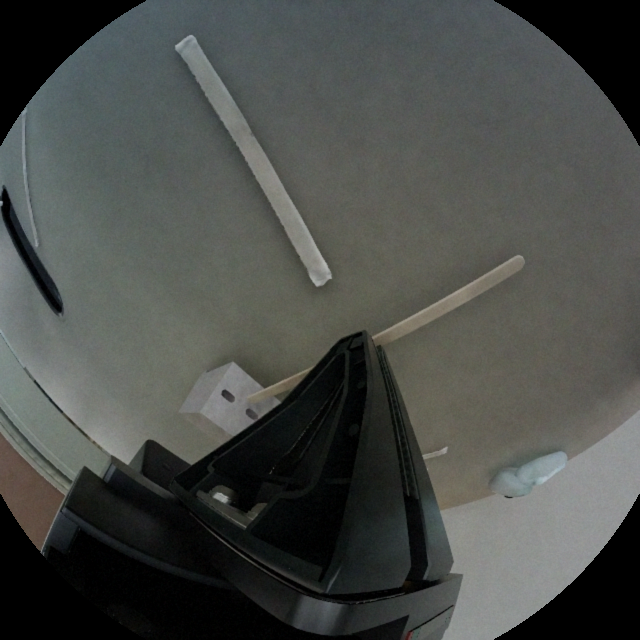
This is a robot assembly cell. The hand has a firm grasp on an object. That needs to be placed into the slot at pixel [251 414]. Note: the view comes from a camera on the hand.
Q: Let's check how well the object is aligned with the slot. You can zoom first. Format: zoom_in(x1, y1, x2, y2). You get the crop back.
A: zoom_in(190, 360, 290, 460)
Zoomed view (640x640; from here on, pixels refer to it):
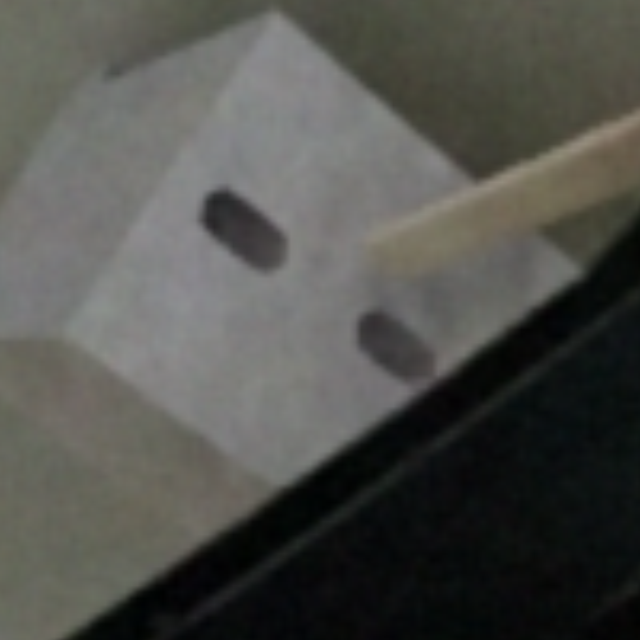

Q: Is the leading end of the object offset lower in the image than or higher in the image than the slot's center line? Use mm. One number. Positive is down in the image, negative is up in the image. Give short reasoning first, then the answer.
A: Leading end at (375, 262), slot at (396, 348)
Gap along the axis ≈ 4.2 mm
Pushed straight in, it lands at (352, 265)
Its miss has a component of 87.3 px up in the image
Scale that way ≈ 11.36 px/mm
Offset = 87.3 / 11.36 = 7.7 mm
Final answer: -7.7

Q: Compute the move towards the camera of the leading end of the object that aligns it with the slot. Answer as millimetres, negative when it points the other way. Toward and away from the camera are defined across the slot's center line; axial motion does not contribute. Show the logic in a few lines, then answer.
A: Leading end at (375, 262), slot at (396, 348)
Gap along the axis ≈ 4.2 mm
Pushed straight in, it lands at (352, 265)
Its miss has a component of 34.3 px closer to the camera
Scale that way ≈ 9.88 px/mm
Offset = 34.3 / 9.88 = 3.5 mm
Final answer: -3.5

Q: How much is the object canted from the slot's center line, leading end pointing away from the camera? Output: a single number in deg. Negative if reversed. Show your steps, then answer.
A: Leading end at (375, 262)
20 mm back along its center line: (529, 196)
If it were straight, that would be at (507, 243)
The difference has a component of 31.7 px farther from the camera
At about 10.79 px/mm, that's 31.7 / 10.79 = 2.9 mm
Its tail end leans asin(2.9 / 20) = 8° that way, so its leading end points closer to the camera
Final answer: -8

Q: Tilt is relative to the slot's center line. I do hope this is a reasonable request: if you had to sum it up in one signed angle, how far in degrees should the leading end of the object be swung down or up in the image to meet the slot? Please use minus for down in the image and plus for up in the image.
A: +10°

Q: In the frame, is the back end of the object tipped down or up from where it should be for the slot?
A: up
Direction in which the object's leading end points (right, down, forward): [-0.77, 0.46, 0.45]
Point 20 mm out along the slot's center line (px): (525, 342)
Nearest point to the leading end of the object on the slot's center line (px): (421, 347)
